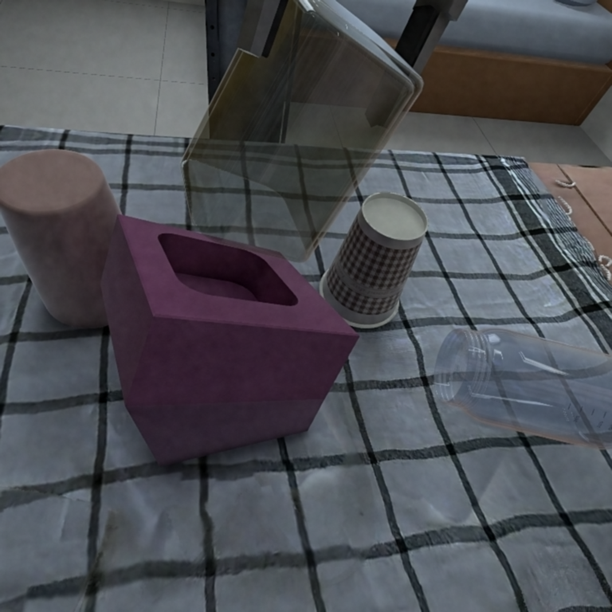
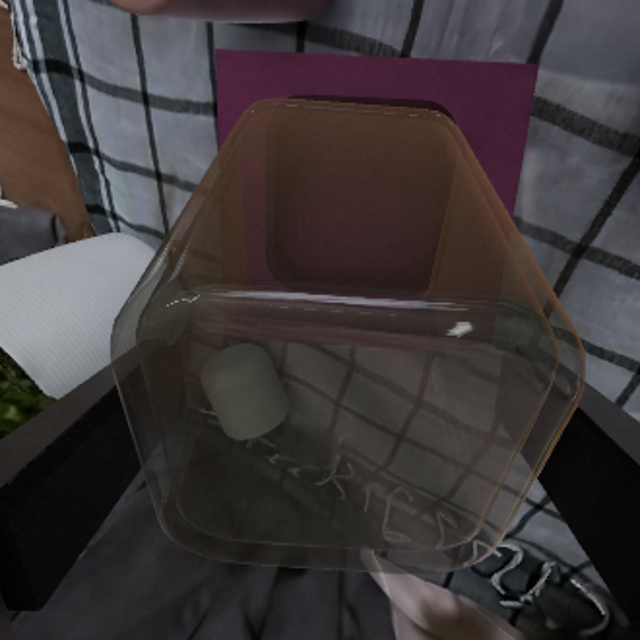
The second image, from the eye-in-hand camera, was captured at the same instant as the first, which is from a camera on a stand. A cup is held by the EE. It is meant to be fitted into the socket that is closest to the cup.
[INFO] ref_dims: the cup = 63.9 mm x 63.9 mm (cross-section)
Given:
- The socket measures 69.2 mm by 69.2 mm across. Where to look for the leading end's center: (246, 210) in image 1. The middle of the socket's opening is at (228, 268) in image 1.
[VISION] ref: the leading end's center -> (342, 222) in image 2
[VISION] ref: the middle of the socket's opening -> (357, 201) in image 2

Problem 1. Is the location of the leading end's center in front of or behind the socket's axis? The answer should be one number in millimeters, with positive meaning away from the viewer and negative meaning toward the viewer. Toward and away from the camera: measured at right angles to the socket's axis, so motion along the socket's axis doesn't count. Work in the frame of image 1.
-7.8
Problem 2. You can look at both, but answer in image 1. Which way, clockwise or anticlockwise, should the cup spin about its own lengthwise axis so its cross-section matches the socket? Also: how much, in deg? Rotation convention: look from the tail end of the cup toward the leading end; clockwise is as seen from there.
anticlockwise, 1°
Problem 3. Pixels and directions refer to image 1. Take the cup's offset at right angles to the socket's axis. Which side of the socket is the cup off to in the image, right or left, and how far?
Left, 2.1 mm
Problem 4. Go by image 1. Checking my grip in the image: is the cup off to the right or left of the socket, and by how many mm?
Left, 2.1 mm
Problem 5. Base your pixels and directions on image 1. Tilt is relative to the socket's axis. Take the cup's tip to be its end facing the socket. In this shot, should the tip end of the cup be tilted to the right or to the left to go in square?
It should be tilted to the right.
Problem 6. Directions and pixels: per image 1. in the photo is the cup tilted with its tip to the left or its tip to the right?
left
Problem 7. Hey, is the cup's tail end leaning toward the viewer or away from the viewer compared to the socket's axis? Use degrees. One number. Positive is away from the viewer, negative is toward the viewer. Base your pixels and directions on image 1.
-17
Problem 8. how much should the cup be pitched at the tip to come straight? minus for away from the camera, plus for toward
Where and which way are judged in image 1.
+17°
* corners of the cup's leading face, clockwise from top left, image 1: (176, 152), (282, 191), (315, 267), (193, 238)
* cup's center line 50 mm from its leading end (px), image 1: (297, 122)
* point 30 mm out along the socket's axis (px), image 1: (247, 218)
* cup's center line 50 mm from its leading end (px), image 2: (340, 312)
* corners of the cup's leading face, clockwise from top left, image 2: (229, 93), (476, 112), (427, 318), (243, 305)
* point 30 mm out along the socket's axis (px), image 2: (361, 202)
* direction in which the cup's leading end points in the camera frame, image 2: [0.03, -0.61, 0.79]
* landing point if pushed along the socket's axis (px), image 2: (342, 217)
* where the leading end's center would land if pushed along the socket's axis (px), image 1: (223, 271)
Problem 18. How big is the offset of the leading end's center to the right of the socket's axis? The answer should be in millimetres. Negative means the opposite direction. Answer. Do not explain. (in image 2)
-5.7
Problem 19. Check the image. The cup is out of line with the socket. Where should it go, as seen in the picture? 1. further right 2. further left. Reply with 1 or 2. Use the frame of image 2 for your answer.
1
